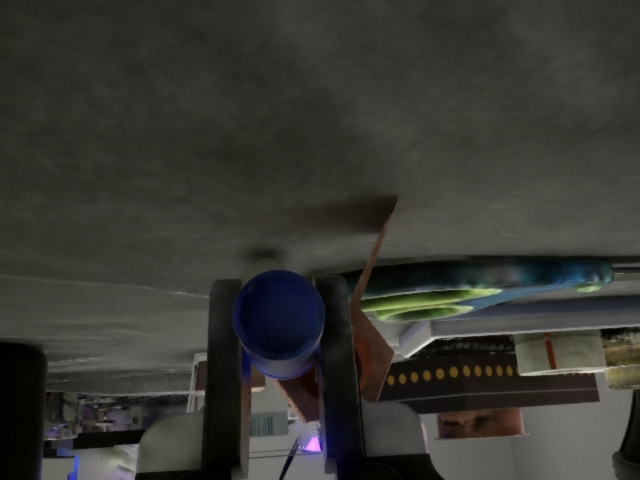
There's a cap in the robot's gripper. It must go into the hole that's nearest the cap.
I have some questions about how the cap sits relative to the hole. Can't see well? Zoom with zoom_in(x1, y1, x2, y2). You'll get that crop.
zoom_in(70, 170, 380, 480)
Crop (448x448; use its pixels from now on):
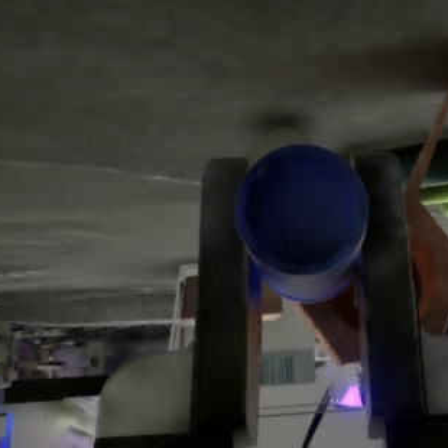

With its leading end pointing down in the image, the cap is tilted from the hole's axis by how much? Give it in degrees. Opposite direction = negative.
0

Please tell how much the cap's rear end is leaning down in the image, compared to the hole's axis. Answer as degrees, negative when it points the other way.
0

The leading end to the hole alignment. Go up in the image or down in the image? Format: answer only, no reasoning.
Down

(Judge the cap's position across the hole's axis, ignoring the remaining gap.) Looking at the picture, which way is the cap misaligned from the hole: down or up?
Up

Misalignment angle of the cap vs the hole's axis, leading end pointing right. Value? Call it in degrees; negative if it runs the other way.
1

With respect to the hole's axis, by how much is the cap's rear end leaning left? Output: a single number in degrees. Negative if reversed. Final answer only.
1
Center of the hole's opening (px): (379, 275)
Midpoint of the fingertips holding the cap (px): (302, 189)
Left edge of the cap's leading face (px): (251, 245)
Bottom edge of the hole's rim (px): (379, 335)
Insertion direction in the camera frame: [-0.06, 0.30, 0.95]
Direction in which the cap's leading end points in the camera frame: [-0.04, 0.31, 0.95]
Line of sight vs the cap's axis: 8 deg

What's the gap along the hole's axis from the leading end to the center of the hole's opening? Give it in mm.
Unclear when looking along the axis: probably 0 to 8 mm. A look from the side would help.
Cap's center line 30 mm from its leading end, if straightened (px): (308, 215)
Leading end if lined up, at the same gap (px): (380, 273)
